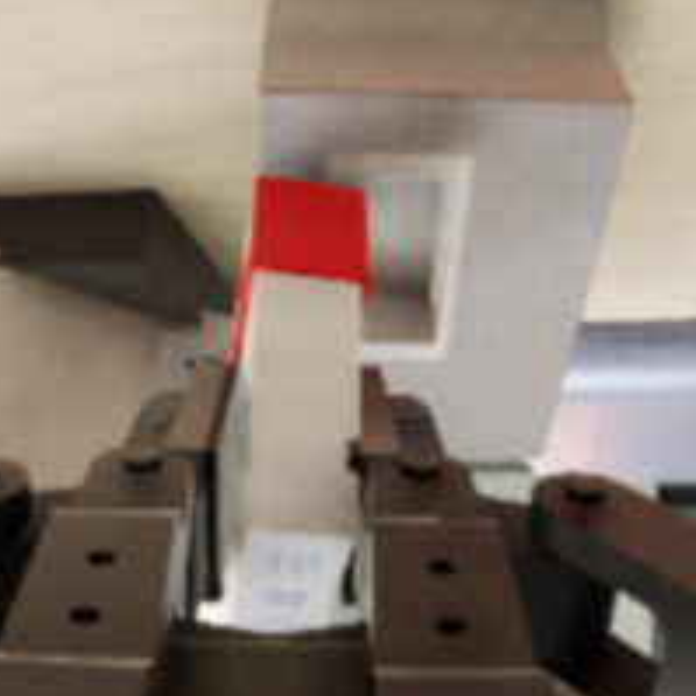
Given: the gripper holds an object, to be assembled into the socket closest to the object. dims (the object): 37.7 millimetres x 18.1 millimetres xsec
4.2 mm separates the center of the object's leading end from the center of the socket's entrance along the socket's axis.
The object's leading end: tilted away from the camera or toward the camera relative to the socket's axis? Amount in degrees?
1° toward
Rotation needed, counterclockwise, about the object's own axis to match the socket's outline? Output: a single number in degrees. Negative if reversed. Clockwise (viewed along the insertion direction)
9
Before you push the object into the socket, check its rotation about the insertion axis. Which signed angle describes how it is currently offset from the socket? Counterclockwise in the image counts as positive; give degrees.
-9°
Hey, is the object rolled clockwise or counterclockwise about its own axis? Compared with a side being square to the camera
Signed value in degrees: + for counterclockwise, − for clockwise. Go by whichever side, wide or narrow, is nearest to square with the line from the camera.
-7
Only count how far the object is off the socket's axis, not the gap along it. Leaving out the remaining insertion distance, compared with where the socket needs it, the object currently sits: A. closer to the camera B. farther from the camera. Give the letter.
A
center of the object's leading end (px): (294, 267)
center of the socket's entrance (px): (391, 265)
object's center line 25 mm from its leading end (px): (290, 373)
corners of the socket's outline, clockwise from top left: (339, 173), (459, 175), (436, 344), (332, 343)
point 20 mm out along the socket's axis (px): (398, 344)
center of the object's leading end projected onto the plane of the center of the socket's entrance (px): (294, 251)
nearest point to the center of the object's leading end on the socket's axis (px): (393, 280)
